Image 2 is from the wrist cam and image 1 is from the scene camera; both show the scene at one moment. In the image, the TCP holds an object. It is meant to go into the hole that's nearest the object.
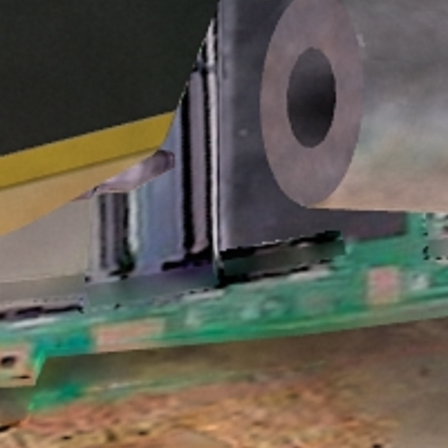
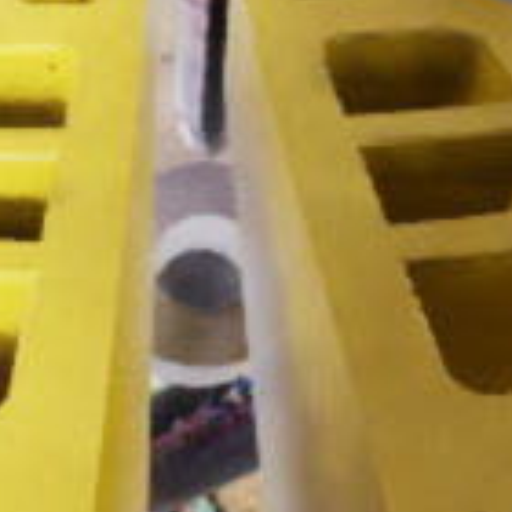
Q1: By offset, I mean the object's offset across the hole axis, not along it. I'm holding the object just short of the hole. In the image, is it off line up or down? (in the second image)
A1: up
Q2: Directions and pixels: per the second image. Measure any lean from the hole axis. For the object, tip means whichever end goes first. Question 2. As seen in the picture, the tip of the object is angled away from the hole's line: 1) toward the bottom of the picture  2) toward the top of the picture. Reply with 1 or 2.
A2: 1
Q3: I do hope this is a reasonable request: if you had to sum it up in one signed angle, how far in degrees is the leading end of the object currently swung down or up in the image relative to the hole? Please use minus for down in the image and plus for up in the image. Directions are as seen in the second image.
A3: -10°
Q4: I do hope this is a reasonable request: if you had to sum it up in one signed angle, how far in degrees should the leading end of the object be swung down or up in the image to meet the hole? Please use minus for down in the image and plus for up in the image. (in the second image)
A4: +10°
